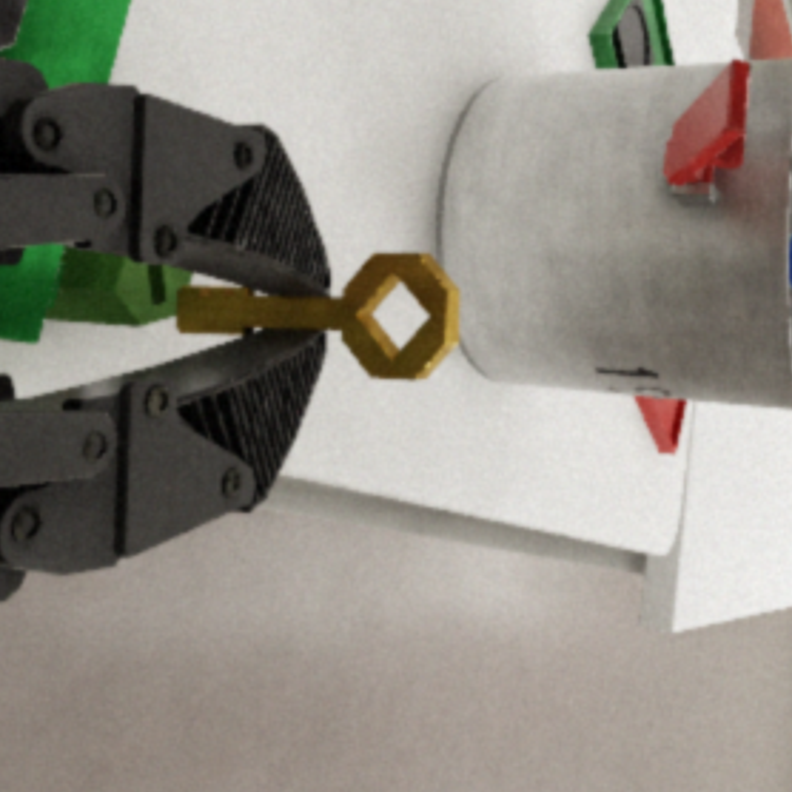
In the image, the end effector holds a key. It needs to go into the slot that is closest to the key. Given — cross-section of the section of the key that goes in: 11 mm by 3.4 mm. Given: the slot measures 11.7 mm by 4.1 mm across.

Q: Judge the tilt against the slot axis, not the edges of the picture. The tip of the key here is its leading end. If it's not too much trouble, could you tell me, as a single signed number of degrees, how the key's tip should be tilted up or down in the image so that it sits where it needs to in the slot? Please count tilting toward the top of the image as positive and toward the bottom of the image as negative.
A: +2°
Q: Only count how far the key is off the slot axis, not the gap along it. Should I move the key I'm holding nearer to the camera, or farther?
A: I should move it nearer.
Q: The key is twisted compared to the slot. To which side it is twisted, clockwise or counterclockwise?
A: Clockwise
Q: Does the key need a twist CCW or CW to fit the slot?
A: It needs a 13° twist CCW.
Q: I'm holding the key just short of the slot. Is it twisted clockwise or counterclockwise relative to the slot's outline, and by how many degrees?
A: Clockwise, 13 degrees.
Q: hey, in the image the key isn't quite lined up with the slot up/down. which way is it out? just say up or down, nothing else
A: down
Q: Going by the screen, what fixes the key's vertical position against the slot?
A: Bring it higher
